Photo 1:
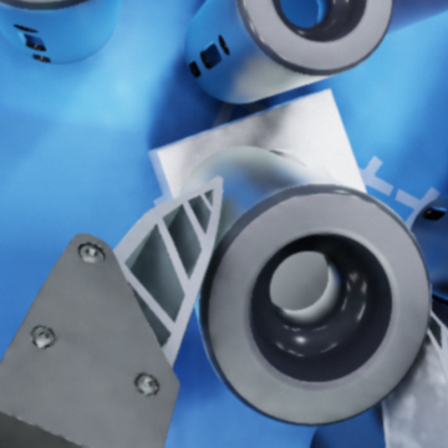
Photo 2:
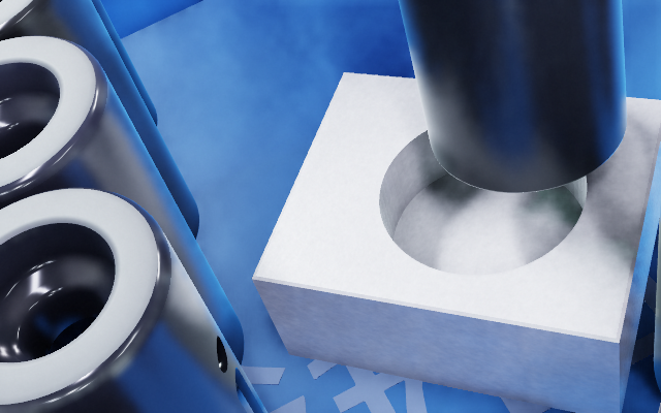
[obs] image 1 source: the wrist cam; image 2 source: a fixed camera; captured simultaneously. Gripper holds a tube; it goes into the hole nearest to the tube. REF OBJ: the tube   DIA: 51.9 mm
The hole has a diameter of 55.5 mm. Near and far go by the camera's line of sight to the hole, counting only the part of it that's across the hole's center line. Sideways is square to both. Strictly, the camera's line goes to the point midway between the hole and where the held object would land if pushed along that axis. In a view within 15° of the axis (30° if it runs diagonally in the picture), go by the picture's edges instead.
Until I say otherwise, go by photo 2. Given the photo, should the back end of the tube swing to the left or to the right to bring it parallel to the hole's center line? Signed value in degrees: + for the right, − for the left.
+1

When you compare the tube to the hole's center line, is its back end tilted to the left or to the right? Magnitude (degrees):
1° left

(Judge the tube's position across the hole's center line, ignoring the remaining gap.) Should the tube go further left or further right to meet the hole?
left

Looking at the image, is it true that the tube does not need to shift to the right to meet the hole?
Yes

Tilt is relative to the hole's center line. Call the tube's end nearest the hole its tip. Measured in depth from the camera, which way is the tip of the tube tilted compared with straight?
Toward the camera

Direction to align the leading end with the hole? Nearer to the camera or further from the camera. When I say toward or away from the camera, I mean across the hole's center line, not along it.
nearer

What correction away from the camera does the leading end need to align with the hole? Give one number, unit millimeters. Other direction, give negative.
-12.5

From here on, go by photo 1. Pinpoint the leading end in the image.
[242, 212]

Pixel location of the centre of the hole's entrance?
[282, 217]

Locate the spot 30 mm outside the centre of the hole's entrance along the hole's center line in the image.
[306, 225]

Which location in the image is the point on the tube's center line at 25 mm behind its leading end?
[253, 225]

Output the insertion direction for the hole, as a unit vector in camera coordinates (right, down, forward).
[-0.27, 0.10, 0.96]

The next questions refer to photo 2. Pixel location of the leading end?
[526, 126]

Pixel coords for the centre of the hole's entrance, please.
[480, 189]

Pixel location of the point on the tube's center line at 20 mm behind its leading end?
[518, 67]

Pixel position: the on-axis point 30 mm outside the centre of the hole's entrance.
[467, 113]

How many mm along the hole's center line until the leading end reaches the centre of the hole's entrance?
8.4 mm

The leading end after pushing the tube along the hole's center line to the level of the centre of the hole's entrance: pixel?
[528, 147]

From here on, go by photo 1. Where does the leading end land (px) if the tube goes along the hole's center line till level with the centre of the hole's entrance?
[237, 210]
